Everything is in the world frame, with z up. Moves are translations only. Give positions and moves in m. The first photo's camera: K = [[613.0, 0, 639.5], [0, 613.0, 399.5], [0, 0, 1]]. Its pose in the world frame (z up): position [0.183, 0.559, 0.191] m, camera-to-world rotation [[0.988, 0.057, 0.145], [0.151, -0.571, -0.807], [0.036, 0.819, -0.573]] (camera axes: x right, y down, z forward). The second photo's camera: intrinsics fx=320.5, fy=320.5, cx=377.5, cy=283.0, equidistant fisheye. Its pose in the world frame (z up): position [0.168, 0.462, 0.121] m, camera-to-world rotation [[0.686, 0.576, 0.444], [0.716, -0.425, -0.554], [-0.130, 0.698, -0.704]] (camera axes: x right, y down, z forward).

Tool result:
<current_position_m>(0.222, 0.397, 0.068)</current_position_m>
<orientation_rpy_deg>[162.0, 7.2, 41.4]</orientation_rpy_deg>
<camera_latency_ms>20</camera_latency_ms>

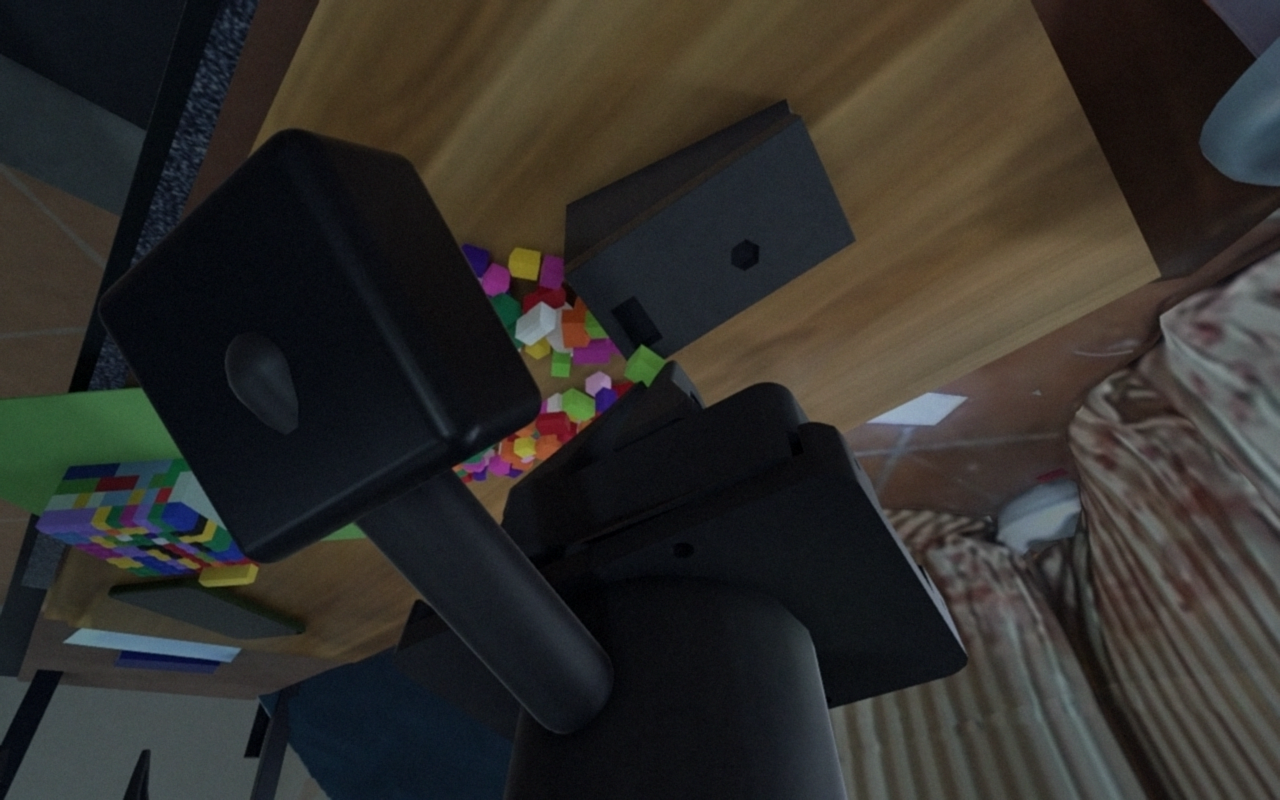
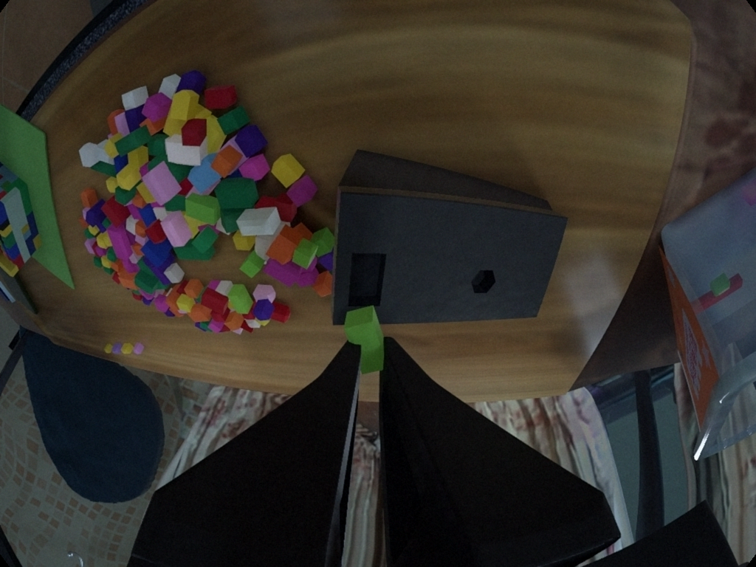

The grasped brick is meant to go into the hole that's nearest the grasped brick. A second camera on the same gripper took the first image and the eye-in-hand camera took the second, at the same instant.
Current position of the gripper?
(0.222, 0.397, 0.068)
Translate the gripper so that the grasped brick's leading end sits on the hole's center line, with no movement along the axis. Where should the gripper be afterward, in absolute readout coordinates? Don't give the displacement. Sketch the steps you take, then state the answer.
Now at (0.222, 0.397, 0.068)
Move by (-0.006, 0.008, -0.004)
x: 0.222 - 0.006 = 0.216
y: 0.397 + 0.008 = 0.405
z: 0.068 - 0.004 = 0.064
Final answer: (0.216, 0.405, 0.064)
